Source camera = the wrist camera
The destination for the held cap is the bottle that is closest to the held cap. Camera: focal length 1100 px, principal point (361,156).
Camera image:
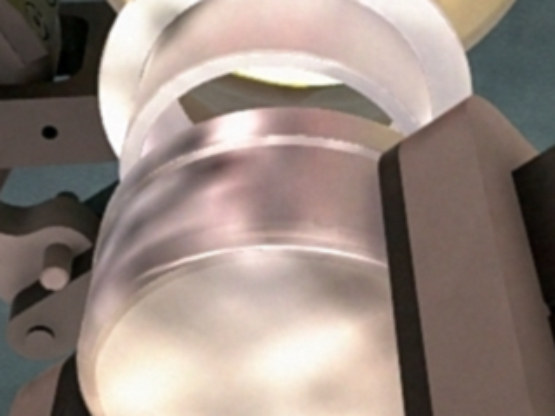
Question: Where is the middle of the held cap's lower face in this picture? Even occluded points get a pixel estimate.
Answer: (294,261)

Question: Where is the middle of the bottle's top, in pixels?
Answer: (278,188)

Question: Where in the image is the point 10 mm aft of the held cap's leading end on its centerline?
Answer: (289,366)

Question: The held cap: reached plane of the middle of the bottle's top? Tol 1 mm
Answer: no

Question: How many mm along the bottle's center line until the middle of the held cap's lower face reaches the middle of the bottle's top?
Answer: 8 mm

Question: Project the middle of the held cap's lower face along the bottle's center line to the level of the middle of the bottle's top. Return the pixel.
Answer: (298,196)

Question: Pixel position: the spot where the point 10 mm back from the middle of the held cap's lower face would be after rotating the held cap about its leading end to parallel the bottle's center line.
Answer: (288,364)

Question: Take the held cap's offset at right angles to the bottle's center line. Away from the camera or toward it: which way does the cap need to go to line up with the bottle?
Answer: toward

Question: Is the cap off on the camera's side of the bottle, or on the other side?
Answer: the other side

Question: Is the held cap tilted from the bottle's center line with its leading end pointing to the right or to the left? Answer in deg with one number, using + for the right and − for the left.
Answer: 0

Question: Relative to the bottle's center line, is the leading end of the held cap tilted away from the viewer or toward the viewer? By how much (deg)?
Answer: toward, 1 degree

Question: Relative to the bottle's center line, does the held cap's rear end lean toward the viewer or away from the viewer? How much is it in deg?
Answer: away, 1 degree

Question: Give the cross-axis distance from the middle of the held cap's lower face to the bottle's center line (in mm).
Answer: 2 mm
